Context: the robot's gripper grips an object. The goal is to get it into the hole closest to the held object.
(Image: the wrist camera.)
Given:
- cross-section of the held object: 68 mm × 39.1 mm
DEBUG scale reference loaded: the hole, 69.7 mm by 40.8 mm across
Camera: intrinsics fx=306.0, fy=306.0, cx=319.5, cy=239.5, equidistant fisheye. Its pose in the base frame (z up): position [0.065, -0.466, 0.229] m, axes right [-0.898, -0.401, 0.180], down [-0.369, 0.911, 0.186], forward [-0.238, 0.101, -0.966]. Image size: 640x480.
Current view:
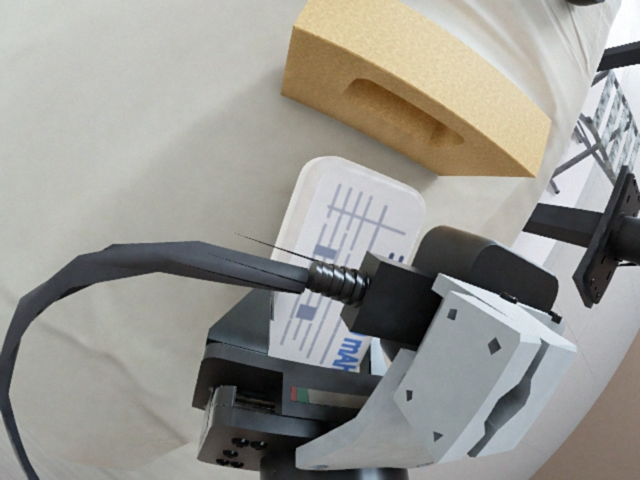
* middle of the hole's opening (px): (403, 116)
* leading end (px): (370, 171)
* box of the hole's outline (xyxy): [339, 74, 471, 148]
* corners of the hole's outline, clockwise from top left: (358, 74), (471, 142), (433, 148), (339, 96)
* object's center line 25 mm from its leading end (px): (354, 214)
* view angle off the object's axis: 85°
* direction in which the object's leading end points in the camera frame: [0.34, -0.92, -0.17]
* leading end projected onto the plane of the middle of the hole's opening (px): (395, 112)
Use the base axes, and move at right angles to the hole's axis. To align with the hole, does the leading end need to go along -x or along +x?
-x
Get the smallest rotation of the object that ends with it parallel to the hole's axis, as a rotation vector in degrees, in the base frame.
[3, 0, -4]
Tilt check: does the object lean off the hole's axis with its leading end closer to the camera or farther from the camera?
closer
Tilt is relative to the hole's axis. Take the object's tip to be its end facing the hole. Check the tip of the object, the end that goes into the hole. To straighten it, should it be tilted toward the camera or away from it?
Away from it
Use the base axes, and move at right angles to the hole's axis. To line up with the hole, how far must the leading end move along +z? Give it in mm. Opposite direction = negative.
1.1
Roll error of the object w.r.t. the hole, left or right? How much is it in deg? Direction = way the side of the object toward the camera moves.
2° right
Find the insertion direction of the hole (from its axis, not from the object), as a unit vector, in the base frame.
[0.00, -1.00, 0.00]
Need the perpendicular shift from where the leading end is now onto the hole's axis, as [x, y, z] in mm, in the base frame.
[-4.4, 0.0, 1.1]
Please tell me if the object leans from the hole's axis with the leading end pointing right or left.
left
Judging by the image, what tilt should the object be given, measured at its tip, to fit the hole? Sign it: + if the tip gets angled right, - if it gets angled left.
3°
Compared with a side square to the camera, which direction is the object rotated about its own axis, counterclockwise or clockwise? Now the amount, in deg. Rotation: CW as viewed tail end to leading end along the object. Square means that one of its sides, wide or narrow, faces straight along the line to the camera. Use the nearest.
19° clockwise
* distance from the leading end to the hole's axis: 4.5 mm
